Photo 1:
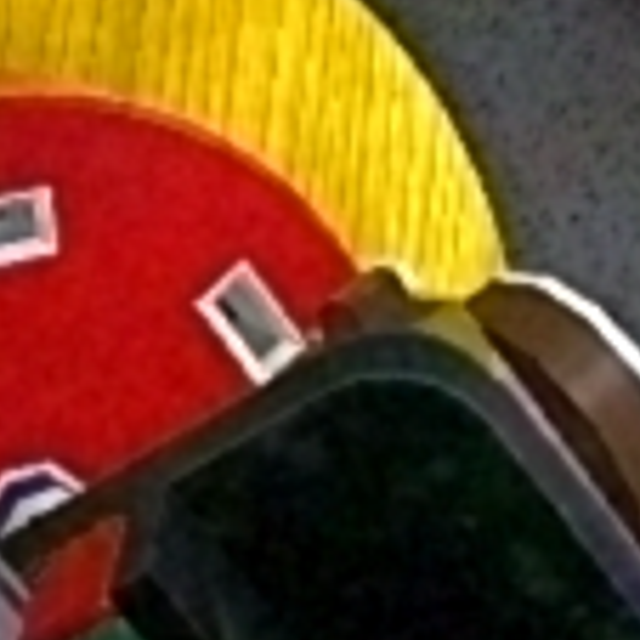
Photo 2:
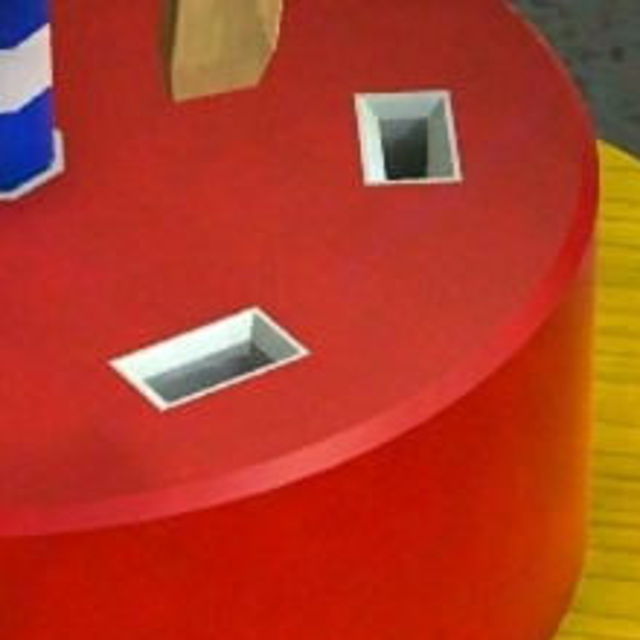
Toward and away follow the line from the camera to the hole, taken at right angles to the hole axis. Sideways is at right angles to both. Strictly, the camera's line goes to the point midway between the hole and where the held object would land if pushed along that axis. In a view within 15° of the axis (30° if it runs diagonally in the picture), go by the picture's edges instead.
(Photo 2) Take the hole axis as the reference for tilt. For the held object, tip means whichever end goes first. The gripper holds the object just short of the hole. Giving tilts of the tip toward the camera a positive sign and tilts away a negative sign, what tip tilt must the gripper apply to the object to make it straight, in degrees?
+3°
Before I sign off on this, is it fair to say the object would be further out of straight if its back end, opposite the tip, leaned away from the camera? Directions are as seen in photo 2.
No
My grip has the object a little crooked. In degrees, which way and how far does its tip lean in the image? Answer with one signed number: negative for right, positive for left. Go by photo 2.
6°
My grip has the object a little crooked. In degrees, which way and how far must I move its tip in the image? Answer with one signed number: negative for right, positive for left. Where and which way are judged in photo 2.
-6°
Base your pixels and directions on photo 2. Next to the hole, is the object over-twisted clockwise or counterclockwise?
clockwise
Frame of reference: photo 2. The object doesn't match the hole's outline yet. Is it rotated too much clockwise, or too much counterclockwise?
It's rotated too much clockwise.
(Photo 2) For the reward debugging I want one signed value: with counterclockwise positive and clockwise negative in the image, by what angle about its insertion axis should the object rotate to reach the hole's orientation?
7°
